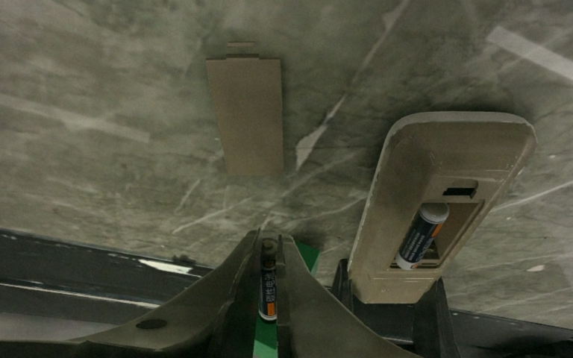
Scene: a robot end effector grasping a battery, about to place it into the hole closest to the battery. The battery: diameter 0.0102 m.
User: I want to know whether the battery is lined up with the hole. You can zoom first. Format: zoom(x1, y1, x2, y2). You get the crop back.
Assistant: zoom(220, 240, 320, 340)
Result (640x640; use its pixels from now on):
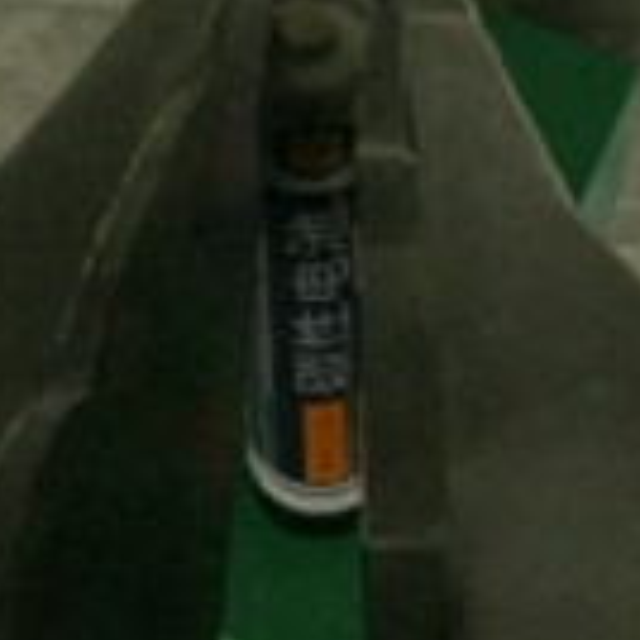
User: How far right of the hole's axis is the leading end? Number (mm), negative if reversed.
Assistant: 0.0
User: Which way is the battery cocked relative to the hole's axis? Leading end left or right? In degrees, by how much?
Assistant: 0°
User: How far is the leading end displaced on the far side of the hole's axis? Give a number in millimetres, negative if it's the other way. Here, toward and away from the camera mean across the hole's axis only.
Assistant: -0.4
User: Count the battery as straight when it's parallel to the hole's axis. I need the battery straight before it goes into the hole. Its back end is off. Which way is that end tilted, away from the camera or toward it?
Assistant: Away from the camera.
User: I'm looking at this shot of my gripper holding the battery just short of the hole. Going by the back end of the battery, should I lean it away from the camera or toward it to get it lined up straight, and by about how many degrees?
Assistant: Toward the camera, 12°
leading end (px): (322, 450)
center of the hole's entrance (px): (322, 460)
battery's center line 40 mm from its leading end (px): (308, 68)
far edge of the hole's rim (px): (319, 385)
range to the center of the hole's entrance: 17.9 cm
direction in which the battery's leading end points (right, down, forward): [-0.01, 0.79, 0.62]
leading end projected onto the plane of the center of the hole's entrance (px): (323, 466)
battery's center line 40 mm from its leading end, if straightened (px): (312, 194)
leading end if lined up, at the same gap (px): (322, 444)
